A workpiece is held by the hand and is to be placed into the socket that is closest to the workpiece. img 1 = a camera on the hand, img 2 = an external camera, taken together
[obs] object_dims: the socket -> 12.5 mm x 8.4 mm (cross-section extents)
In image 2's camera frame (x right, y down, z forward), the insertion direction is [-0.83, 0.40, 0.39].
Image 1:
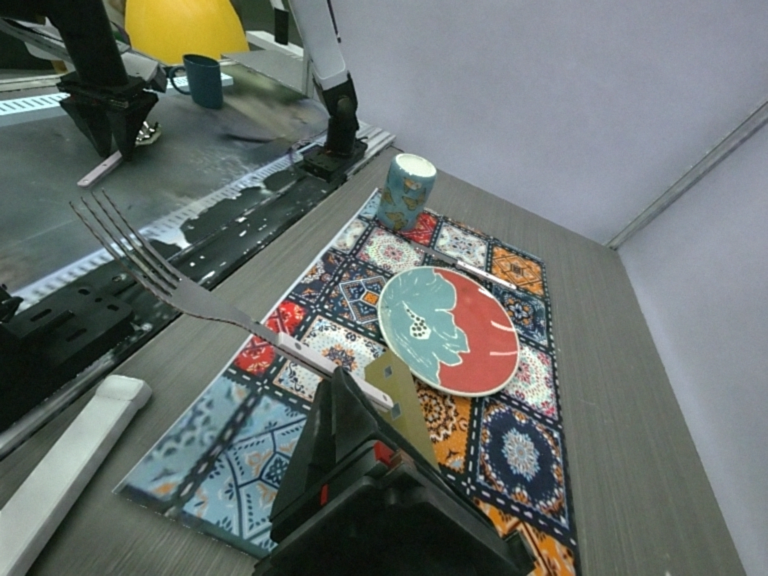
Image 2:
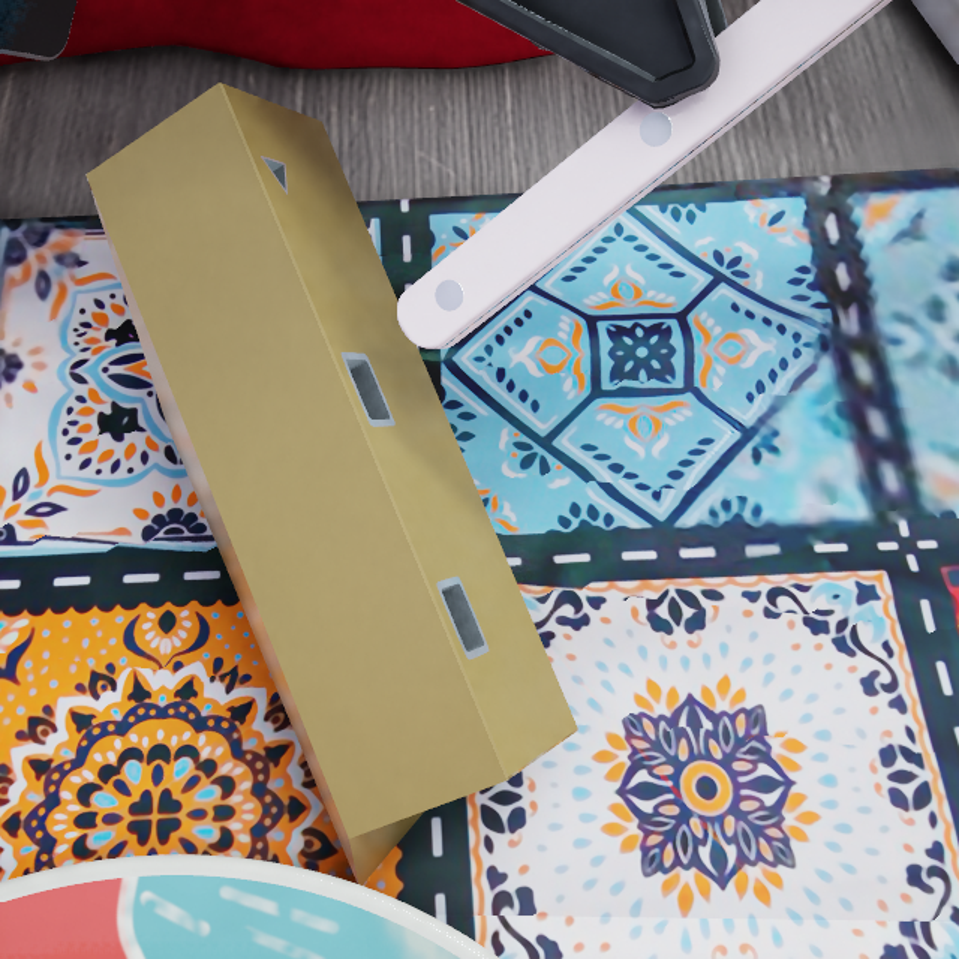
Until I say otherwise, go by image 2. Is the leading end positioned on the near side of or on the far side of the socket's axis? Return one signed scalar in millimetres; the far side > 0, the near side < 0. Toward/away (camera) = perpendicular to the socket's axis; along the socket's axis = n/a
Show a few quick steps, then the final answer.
Image 2: leading end at [411, 332], socket at [368, 389]
Image 1: leading end at [389, 405], socket at [395, 410]
Let g be the gap along the axis, d the offset away from image 2's camera, and s the offset downward in image 2
s ≈ -5.3 mm
In image 2 it looks 11.8 mm out along the axis: 0.9 g + 0.43 d + 0.01 s = 11.8
In image 1 it looks -0.2 mm across the axis (down is positive): 0.95 d - 0.31 s = -0.2
Solving: g = 14.1 mm, d = -1.9 mm
Answer: -1.9
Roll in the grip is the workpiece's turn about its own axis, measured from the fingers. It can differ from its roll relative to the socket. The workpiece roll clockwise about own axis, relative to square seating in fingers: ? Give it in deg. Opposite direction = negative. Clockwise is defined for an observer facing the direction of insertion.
4
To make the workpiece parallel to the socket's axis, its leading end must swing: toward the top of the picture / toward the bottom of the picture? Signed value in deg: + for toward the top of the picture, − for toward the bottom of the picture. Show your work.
Leading end at [411, 332]
50 mm back along its center line: [630, 158]
If it were straight, that would be at [654, 199]
The difference has a component of 48.5 px toward the top of the picture
At about 6.04 px/mm, that's 48.5 / 6.04 = 8.0 mm
Its rear end leans asin(8.0 / 50) = 9° that way, so its leading end points toward the bottom of the picture
Answer: 9
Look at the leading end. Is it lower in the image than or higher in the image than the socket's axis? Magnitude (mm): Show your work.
Leading end at [411, 332], socket at [368, 389]
Gap along the axis ≈ 14.1 mm
Pushed straight in, it lands at [350, 366]
Its miss has a component of 28.7 px toward the top of the picture
Scale that way ≈ 5.37 px/mm
Offset = 28.7 / 5.37 = 5.3 mm
Answer: Higher, 5.3 mm
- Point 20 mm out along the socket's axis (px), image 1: [381, 399]
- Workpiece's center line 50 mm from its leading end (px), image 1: [349, 382]
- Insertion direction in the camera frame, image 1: [0.62, 0.65, 0.43]
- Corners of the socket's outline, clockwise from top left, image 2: [344, 358], [366, 360], [391, 419], [370, 419]
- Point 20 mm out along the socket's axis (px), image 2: [455, 342]
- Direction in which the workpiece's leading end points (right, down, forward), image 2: [-0.75, 0.54, 0.37]
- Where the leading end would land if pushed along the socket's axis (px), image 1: [399, 413]
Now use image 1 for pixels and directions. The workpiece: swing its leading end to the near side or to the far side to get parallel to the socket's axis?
Near side
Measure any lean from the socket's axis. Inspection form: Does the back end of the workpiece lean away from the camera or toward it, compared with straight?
The back end leans 8° toward the camera.
